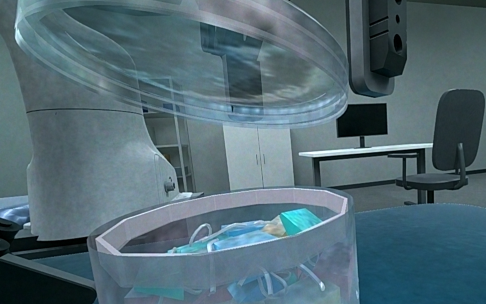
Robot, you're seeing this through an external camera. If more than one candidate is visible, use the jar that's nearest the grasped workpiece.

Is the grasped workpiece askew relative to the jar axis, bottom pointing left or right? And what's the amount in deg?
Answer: Left, 10°
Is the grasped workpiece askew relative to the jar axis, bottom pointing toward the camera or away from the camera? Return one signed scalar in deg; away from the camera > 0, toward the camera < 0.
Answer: -6
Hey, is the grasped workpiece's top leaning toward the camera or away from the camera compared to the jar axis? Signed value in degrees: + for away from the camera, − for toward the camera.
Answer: +6
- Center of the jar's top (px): (240, 208)
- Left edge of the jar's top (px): (108, 227)
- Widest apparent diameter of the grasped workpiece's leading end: 341 px
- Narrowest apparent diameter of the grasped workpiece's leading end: 98 px
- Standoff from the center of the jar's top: 45.2 mm
